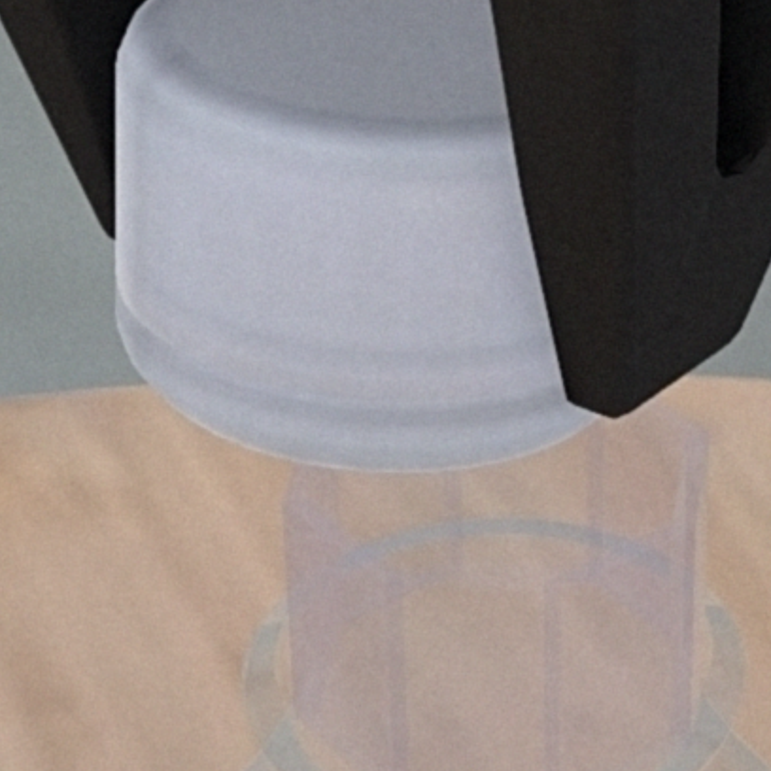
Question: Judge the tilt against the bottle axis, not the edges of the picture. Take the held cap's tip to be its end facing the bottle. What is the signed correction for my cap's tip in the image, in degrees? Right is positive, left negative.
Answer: 4°
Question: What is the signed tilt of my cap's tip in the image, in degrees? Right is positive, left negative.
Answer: -4°
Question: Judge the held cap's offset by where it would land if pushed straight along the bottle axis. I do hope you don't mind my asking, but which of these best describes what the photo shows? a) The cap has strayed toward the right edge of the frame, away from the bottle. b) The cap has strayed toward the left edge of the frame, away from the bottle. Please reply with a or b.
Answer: b
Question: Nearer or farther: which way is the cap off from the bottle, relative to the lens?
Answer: Farther
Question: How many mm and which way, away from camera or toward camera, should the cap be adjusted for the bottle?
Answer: 1.1 mm toward the camera.
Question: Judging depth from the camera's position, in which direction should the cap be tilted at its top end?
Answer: Toward the camera's position
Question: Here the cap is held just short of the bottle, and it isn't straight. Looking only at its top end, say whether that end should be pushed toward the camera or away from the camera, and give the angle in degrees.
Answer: Toward the camera, 5°
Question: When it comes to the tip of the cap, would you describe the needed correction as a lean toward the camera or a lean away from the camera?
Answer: Away
